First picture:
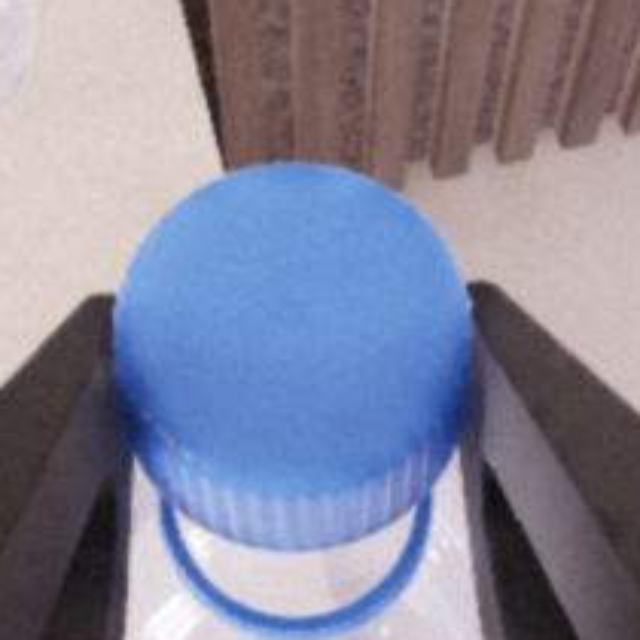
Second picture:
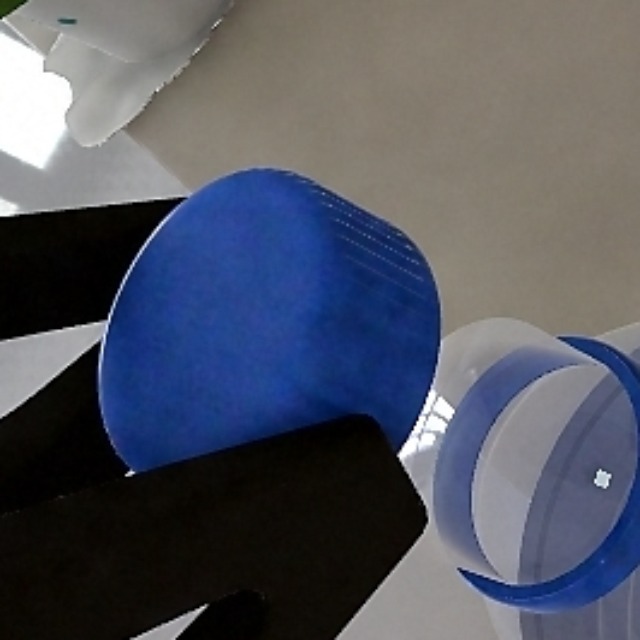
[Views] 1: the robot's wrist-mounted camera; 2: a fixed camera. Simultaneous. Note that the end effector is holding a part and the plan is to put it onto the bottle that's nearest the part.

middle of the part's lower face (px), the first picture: (293, 377)
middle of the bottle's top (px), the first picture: (294, 456)
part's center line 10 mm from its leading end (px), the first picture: (292, 327)
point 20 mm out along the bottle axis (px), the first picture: (292, 386)
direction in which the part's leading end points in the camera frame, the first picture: [0.02, 0.60, 0.80]
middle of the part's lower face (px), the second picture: (313, 371)
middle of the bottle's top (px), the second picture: (472, 438)
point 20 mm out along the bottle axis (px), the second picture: (333, 377)
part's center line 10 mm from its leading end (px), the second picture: (231, 331)
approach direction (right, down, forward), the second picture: [0.63, 0.29, 0.72]
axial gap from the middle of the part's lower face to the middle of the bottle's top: 22.6 mm
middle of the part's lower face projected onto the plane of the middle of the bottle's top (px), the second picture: (472, 439)
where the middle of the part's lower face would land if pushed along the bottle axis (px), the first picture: (295, 458)
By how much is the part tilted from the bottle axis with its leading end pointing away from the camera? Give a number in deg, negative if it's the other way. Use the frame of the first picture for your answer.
-2
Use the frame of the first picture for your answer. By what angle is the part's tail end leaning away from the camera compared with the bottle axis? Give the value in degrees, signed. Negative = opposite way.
+2
